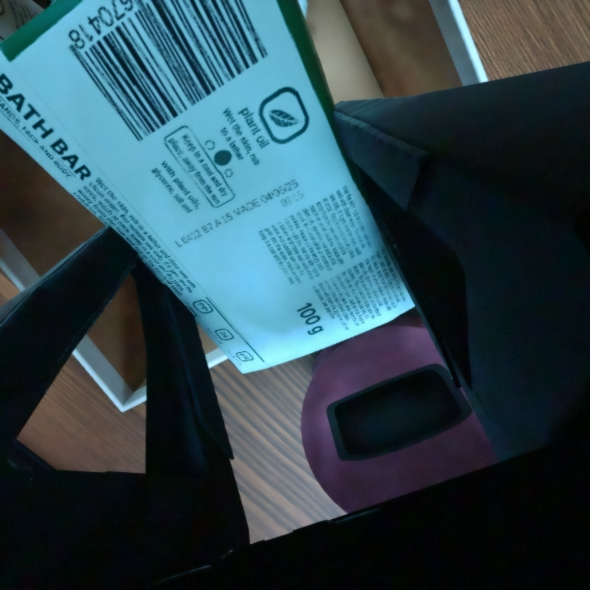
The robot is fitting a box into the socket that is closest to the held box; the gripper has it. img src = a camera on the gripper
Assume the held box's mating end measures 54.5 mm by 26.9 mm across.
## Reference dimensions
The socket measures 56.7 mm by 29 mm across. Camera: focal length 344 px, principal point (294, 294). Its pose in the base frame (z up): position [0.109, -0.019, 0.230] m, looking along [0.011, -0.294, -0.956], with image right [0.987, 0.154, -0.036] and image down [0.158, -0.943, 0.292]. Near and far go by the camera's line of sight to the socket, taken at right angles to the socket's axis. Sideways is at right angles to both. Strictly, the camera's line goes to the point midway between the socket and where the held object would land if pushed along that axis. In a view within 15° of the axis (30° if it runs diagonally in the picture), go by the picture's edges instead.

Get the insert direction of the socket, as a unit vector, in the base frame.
[0.49, -0.70, -0.53]
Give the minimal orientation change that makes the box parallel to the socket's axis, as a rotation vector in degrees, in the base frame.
[9, 8, -1]
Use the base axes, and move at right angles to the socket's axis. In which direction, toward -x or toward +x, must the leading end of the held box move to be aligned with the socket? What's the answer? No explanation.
+x
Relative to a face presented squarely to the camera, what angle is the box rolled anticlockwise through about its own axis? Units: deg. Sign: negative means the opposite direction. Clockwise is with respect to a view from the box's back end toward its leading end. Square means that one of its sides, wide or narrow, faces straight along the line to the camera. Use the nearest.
-13.6
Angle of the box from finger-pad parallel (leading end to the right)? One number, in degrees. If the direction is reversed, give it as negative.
0.8
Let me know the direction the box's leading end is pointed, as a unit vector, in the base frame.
[0.56, -0.75, -0.34]
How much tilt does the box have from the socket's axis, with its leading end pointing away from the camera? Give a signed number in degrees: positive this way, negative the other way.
-12.0
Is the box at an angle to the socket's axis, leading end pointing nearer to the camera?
Yes
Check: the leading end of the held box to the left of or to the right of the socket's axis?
Left
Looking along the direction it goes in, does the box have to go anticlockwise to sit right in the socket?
Yes
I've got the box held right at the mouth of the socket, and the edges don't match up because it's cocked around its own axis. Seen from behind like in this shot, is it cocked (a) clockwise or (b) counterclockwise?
a
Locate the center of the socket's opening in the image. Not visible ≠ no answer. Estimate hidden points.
(393, 412)
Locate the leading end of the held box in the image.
(321, 321)
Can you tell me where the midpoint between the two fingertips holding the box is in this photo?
(239, 178)
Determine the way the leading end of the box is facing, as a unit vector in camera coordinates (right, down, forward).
[0.45, 0.70, 0.56]
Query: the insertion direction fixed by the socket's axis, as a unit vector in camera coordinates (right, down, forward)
[0.39, 0.58, 0.72]
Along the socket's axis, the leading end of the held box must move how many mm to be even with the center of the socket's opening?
86.3 mm
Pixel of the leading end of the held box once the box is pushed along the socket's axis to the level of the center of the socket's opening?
(380, 414)
